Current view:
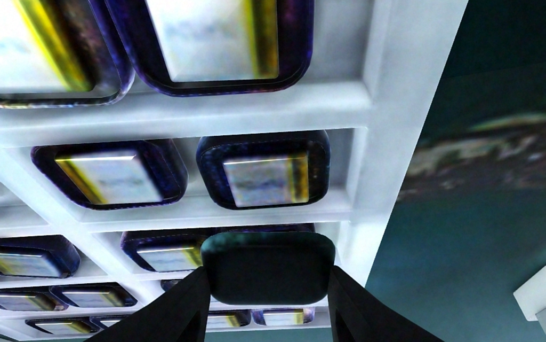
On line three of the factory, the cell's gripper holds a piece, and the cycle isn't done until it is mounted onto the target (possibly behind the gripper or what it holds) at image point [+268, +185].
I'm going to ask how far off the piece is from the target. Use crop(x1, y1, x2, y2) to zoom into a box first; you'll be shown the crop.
crop(100, 82, 360, 342)
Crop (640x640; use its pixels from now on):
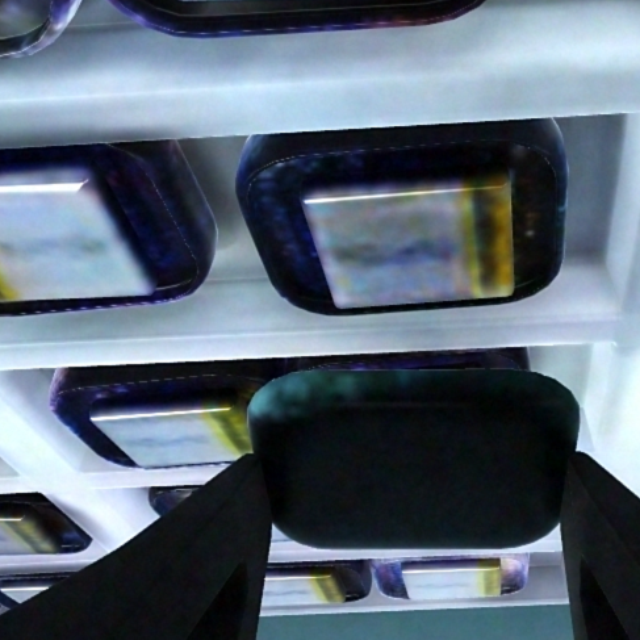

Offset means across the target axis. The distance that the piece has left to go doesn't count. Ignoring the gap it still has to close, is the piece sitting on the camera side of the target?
No

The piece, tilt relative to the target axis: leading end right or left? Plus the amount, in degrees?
1° right

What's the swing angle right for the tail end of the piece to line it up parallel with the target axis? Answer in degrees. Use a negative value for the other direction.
1

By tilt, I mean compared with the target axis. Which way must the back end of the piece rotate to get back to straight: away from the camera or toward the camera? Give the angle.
Away from the camera, 13°

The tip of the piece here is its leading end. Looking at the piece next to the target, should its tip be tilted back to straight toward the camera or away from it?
Its tip should be tilted back toward the camera.

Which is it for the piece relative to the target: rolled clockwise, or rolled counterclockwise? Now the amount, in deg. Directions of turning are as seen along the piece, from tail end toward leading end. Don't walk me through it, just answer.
6° clockwise

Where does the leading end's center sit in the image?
[415, 461]

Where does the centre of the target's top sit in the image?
[414, 254]

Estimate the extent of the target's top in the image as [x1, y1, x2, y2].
[296, 182, 515, 314]

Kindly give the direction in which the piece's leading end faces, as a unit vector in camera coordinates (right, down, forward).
[0.00, -0.58, 0.82]

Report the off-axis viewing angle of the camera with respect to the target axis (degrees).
51

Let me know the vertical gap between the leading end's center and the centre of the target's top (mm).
23.3

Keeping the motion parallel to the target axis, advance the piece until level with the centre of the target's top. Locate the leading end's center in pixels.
[413, 327]
